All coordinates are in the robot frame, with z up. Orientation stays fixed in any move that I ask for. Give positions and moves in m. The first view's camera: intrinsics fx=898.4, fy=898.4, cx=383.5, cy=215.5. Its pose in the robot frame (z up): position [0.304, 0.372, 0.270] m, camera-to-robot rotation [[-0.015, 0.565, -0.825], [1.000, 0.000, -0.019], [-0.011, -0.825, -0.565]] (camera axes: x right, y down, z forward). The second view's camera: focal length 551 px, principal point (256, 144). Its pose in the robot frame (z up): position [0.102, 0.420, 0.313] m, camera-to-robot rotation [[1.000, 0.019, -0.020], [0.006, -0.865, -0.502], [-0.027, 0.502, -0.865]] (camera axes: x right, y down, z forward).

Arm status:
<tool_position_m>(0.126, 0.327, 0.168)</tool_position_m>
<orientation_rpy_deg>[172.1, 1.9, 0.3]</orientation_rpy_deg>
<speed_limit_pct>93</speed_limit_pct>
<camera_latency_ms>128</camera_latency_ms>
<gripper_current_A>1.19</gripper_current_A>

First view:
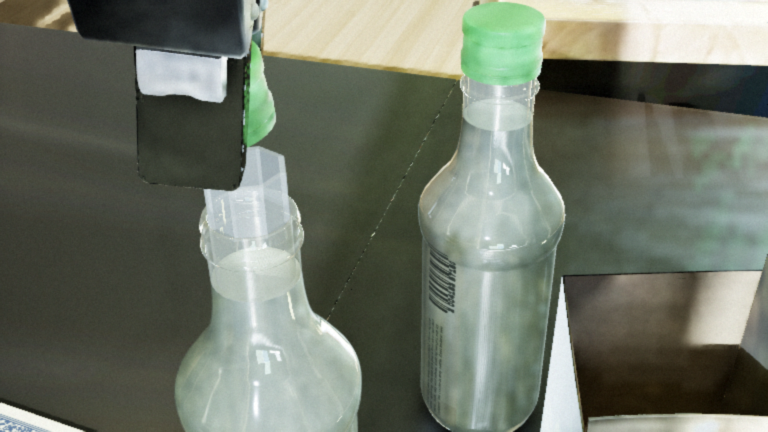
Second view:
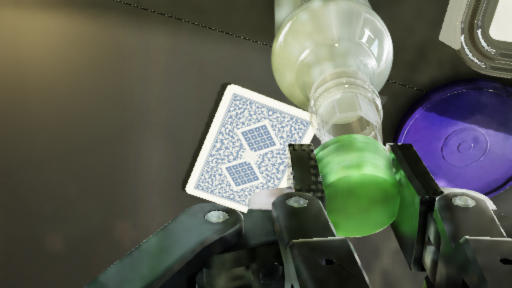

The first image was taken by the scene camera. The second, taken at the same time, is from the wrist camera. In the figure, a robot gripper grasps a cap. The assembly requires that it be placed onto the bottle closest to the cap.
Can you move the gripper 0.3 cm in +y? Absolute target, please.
(0.126, 0.330, 0.168)

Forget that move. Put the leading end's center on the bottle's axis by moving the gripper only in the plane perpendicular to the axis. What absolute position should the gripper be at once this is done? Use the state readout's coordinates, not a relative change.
(0.128, 0.331, 0.168)

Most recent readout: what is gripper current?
1.19 A
